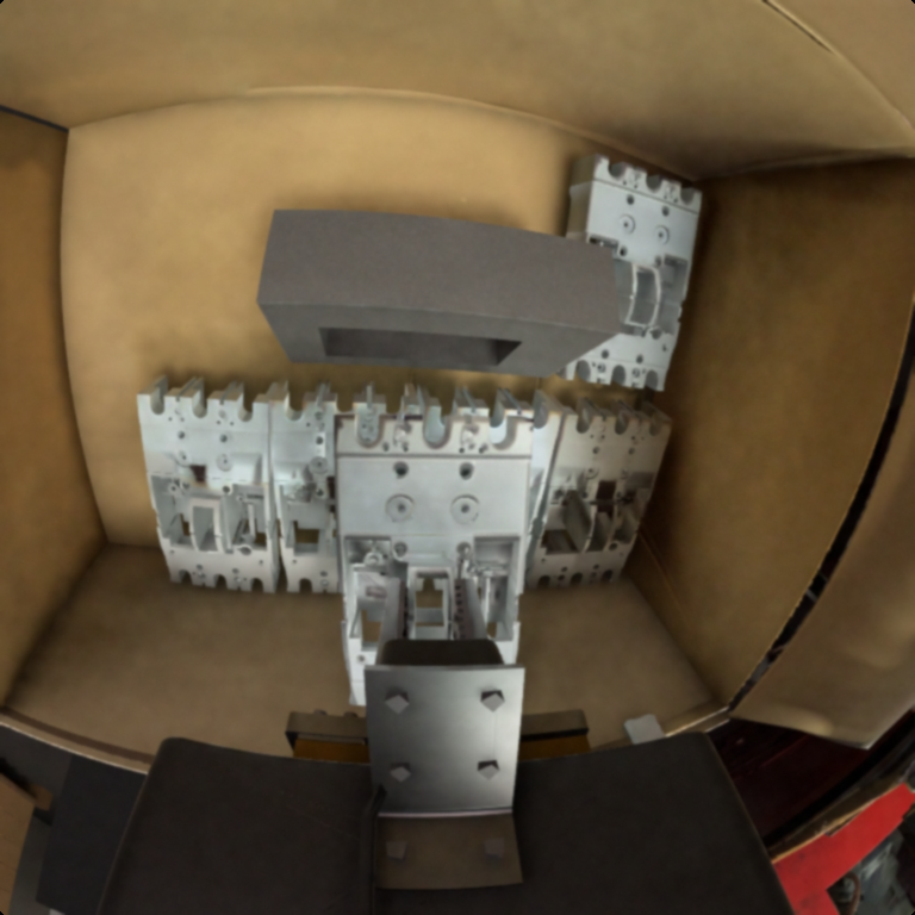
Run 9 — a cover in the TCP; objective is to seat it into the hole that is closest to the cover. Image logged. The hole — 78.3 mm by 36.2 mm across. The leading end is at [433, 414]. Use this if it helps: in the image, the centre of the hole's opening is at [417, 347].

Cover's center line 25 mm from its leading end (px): [432, 475]
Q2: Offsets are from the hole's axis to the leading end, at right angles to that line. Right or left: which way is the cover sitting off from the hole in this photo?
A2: right
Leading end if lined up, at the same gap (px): [415, 412]
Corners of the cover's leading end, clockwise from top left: [333, 414], [348, 411], [516, 415], [533, 418]
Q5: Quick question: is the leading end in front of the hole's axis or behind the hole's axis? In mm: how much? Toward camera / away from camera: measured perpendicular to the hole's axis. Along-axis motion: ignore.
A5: 2.5 mm behind
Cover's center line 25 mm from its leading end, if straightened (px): [432, 476]
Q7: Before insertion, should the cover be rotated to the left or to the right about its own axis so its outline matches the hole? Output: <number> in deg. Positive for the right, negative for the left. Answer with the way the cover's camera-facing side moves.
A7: 7
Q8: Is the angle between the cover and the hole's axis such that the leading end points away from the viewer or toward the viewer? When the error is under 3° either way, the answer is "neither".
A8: Toward
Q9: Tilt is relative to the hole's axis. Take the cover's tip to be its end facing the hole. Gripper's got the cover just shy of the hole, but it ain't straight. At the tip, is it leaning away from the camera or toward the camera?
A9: Toward
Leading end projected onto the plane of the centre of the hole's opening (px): [435, 349]
